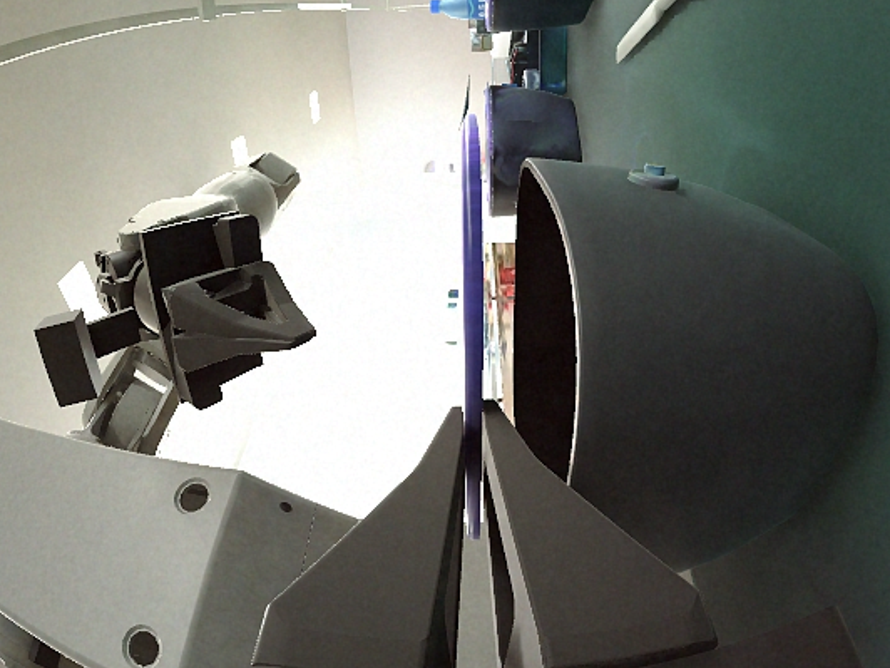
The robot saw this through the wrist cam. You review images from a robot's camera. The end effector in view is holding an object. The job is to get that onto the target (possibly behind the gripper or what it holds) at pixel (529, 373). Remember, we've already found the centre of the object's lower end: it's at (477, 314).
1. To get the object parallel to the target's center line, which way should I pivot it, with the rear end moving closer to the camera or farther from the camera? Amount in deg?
1° farther
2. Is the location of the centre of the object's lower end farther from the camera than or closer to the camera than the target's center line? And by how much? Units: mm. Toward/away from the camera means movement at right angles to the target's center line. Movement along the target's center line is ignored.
Hard to tell from this view: somewhere between 9.0 mm closer and 11.0 mm farther. A closer look or another angle would help.
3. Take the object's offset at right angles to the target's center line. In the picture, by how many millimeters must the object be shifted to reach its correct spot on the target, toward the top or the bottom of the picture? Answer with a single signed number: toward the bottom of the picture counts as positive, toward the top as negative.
+21.9 mm
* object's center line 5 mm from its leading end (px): (464, 314)
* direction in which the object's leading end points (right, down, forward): [1.00, -0.01, 0.00]
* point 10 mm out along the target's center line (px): (501, 374)
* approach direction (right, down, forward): [1.00, -0.02, -0.02]
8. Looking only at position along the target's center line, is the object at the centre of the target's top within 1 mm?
no
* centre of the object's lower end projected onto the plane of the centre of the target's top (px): (526, 313)
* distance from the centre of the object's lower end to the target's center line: 22.8 mm
